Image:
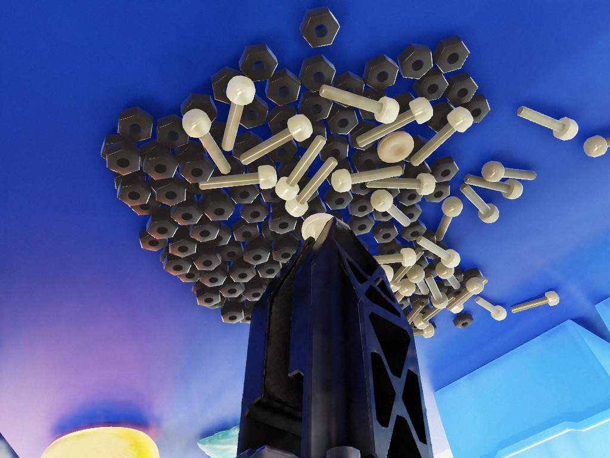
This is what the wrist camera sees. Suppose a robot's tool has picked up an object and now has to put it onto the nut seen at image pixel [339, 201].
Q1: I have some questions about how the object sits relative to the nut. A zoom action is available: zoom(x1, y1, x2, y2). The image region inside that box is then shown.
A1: zoom(240, 130, 370, 260)
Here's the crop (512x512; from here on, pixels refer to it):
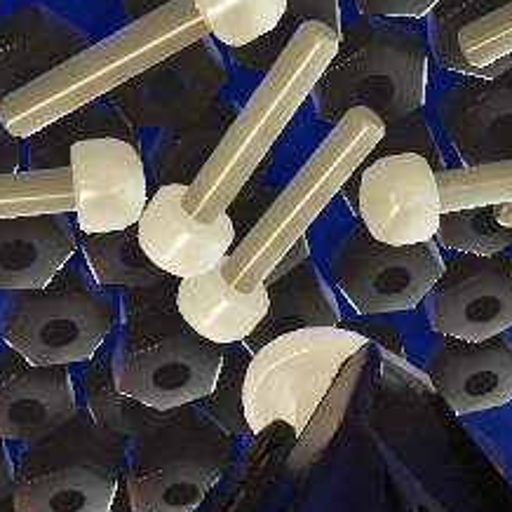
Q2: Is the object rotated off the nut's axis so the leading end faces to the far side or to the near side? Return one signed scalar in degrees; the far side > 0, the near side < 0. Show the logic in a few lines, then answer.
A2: Leading end at [322, 389]
10 mm back along its center line: [321, 481]
If it were straight, that would be at [352, 494]
The difference has a component of 17.6 px to the near side
At about 8.74 px/mm, that's 17.6 / 8.74 = 2.0 mm
Its tail end leans asin(2.0 / 10) = 12° that way, so its leading end points to the far side
Final answer: +12
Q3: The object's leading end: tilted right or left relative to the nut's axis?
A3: right
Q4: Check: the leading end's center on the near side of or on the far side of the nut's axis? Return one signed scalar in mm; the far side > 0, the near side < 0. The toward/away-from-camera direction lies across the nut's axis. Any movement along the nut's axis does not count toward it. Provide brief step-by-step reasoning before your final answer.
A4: Leading end at [322, 389], nut at [392, 280]
Gap along the axis ≈ 7.2 mm
Pushed straight on, it lands at [302, 319]
Its miss has a component of 10.0 px to the far side
Scale that way ≈ 8.97 px/mm
Offset = 10.0 / 8.97 = 1.1 mm
Final answer: +1.1
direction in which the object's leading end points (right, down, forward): [0.04, -0.64, 0.77]
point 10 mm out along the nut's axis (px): [424, 378]
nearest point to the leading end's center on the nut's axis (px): [415, 350]
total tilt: 16 degrees
